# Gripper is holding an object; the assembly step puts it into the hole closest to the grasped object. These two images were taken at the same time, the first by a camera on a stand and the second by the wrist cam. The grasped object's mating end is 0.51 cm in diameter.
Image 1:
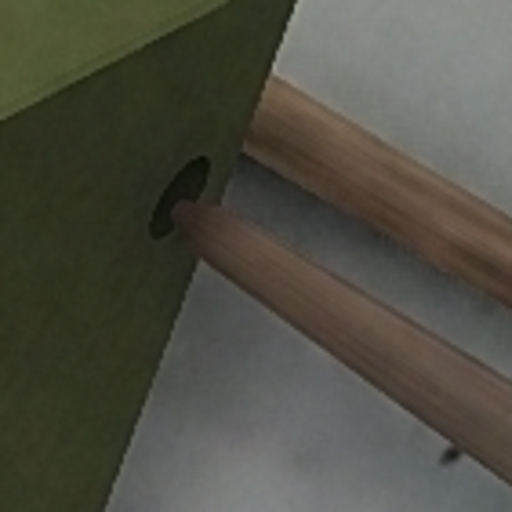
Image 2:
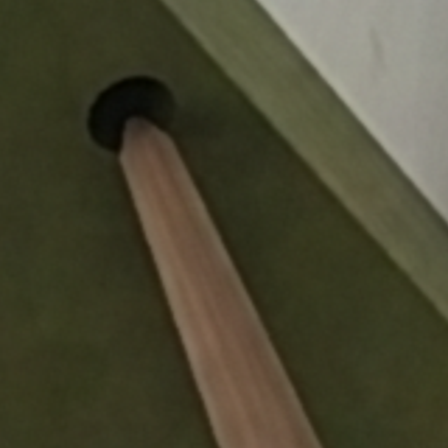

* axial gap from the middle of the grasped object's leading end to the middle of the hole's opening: 0 mm

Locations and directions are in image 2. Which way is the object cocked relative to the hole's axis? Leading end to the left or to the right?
right

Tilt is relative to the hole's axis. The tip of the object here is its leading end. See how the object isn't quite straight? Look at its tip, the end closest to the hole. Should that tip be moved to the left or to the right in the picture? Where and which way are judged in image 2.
Left
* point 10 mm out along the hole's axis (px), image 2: (177, 207)

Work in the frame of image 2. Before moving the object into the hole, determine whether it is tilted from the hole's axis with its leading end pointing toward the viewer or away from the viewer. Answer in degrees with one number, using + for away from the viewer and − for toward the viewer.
-1
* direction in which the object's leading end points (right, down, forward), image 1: [-0.68, -0.55, 0.49]
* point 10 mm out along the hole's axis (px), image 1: (309, 279)
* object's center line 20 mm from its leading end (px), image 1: (435, 380)
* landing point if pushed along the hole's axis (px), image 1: (174, 207)
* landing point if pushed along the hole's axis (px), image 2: (134, 122)
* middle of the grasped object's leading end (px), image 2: (135, 123)
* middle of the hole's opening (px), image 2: (131, 114)
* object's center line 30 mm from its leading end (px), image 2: (263, 433)
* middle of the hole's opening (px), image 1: (179, 197)
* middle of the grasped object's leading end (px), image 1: (176, 208)

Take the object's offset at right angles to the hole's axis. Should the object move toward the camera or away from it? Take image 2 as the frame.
toward

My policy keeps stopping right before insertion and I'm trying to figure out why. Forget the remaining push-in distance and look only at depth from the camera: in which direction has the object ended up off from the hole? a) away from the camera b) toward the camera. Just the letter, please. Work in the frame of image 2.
a

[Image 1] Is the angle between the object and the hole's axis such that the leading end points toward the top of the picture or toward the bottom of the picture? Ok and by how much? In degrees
up, 1°
